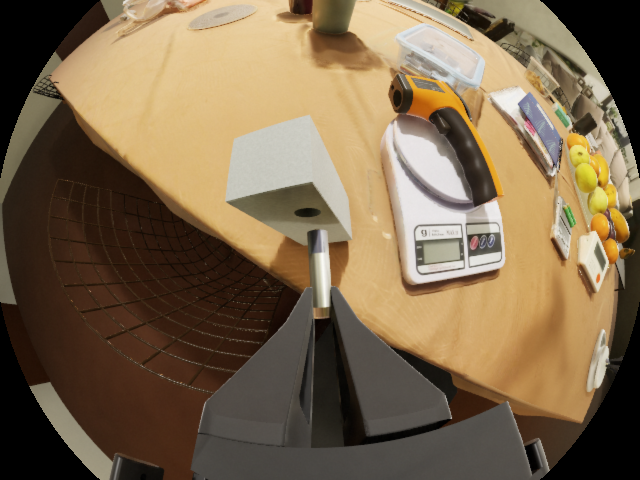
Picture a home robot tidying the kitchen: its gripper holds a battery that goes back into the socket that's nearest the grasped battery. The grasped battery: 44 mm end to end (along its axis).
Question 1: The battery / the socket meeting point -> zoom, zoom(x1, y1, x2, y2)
zoom(260, 180, 400, 320)
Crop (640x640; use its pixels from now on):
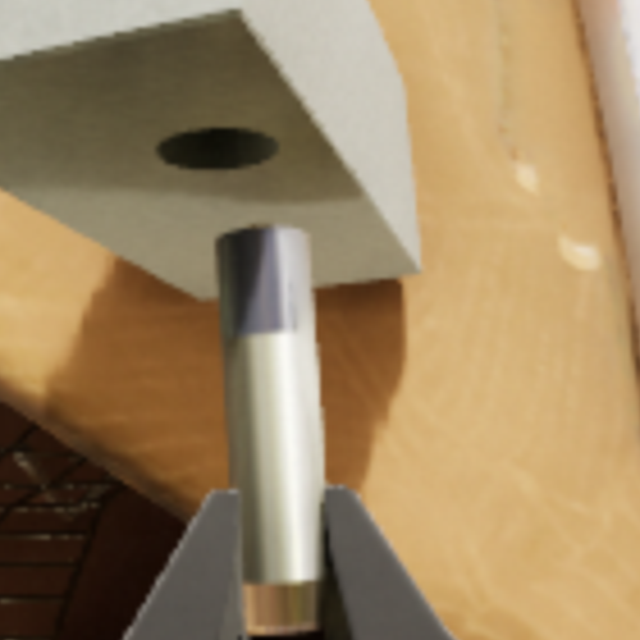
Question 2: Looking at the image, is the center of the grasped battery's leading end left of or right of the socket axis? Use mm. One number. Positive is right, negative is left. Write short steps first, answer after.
Leading end at [260, 226], socket at [217, 149]
Gap along the axis ≈ 10.1 mm
Pushed straight in, it lands at [256, 141]
Its miss has a component of 39.1 px right
Scale that way ≈ 8.69 px/mm
Offset = 39.1 / 8.69 = 4.5 mm
Final answer: 4.5
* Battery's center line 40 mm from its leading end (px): [284, 590]
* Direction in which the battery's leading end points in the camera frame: [-0.06, -0.98, 0.20]
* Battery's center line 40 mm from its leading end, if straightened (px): [280, 591]
